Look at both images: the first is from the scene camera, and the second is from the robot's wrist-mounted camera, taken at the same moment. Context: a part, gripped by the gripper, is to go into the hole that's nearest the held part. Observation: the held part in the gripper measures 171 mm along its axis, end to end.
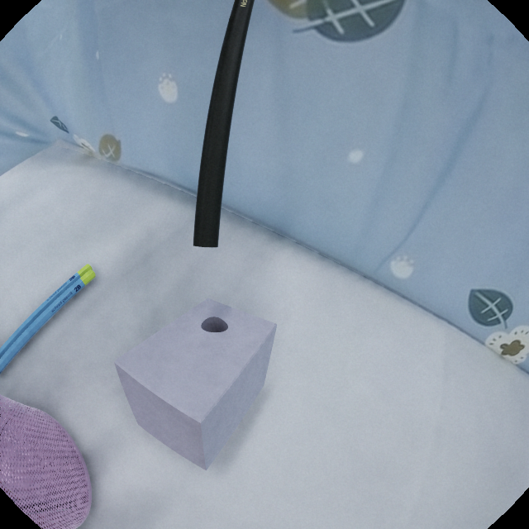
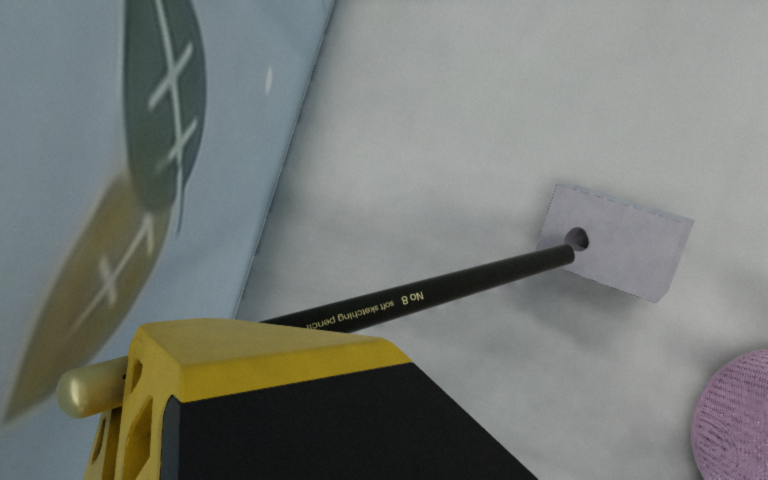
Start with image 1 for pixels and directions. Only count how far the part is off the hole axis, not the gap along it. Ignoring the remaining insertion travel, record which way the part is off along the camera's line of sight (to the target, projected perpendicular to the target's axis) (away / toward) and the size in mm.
Toward, 2.1 mm

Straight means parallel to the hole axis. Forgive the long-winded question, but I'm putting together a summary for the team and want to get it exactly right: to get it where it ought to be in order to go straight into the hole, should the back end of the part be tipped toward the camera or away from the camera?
Toward

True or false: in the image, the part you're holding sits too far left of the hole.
True
